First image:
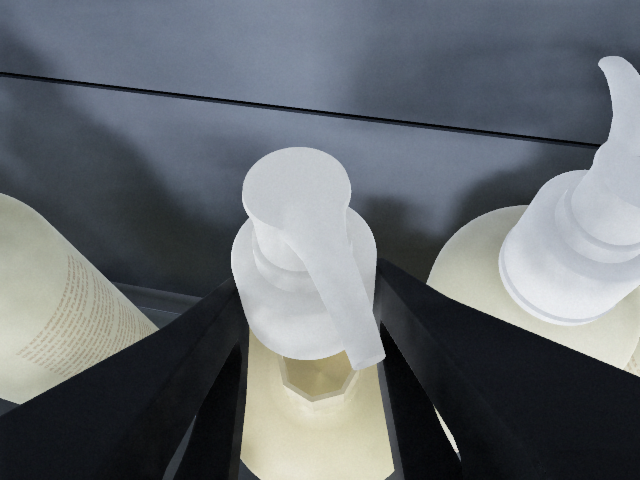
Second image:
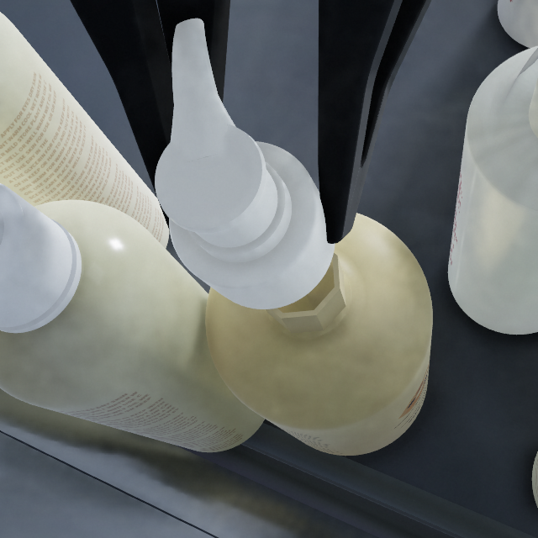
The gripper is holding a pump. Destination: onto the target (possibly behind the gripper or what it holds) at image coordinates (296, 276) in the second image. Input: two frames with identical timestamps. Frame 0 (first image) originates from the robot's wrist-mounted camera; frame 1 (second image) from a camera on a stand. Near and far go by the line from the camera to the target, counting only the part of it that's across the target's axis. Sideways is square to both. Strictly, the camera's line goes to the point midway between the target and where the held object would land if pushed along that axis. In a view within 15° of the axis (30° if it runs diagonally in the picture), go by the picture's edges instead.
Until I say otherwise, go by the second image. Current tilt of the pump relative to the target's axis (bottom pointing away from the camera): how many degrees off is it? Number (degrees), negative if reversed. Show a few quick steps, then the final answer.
If it were straight, the pump would be seen about 25° from end-on
It's seen about 20° from end-on
Its top leans 25 - 20 = 5° nearer to the camera, so its bottom points further from the camera
So: 5
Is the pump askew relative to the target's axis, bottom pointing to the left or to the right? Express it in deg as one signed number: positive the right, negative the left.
4
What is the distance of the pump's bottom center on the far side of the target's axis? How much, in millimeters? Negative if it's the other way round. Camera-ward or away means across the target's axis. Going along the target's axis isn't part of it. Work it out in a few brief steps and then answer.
The second image: bottom at [266, 241], target at [296, 276]
The first image: bottom at [308, 298], target at [317, 359]
Let g be the gap along the axis, d the offset away from the second image's camera, and s the offset to the right in the second image
s ≈ -2.5 mm
In the second image it looks 9.6 mm out along the axis: 0.36 g + 0.93 d + 0.02 s = 9.6
In the first image it looks 13.6 mm out along the axis: 0.25 g - 0.86 d - 0.44 s = 13.6
Solving: g = 36.8 mm, d = -3.9 mm
So: -3.9
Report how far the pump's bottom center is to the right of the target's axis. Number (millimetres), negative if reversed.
-2.5
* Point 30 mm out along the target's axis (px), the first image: [312, 326]
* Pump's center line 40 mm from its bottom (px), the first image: [295, 184]
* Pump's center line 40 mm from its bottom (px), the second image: [206, 173]
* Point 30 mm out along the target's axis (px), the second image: [274, 232]
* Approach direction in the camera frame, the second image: [0.20, 0.34, 0.92]
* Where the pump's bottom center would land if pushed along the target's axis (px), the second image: [294, 293]
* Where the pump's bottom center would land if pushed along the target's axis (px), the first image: [316, 343]
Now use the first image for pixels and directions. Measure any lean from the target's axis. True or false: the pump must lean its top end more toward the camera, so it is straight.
True
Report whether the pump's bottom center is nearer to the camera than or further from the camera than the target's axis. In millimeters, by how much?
Further, 4.7 mm
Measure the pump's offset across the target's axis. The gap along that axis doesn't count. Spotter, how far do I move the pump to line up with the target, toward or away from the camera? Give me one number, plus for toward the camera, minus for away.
+4.7 mm
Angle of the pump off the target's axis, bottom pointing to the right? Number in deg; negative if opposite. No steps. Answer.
-1
